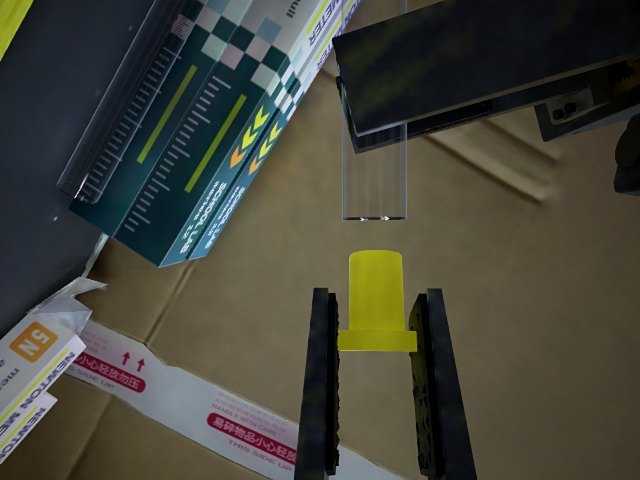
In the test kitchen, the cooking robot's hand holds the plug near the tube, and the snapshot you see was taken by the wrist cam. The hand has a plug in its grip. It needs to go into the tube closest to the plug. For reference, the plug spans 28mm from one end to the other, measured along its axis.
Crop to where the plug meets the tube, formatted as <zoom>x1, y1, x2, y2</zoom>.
<zoom>270, 190, 470, 390</zoom>
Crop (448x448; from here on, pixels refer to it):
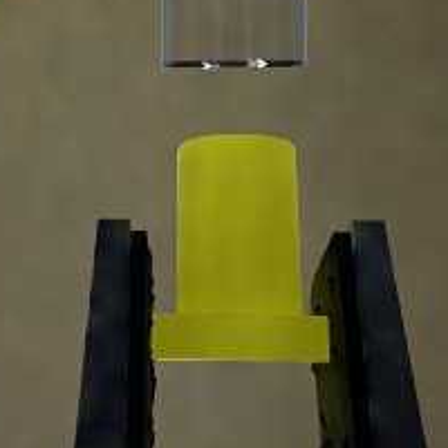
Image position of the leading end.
[235, 146]
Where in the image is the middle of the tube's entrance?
[233, 67]
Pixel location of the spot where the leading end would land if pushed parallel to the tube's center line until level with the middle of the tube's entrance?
[235, 67]
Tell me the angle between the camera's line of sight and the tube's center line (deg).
89
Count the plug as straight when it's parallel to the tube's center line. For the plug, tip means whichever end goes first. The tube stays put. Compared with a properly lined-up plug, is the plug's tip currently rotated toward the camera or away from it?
The tip is rotated 17° away from the camera.
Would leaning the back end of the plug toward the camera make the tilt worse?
Yes
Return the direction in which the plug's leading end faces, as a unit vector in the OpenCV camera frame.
[0.01, -0.97, 0.26]
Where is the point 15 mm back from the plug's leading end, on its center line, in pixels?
[238, 256]
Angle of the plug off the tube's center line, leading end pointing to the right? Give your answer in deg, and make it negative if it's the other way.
-1
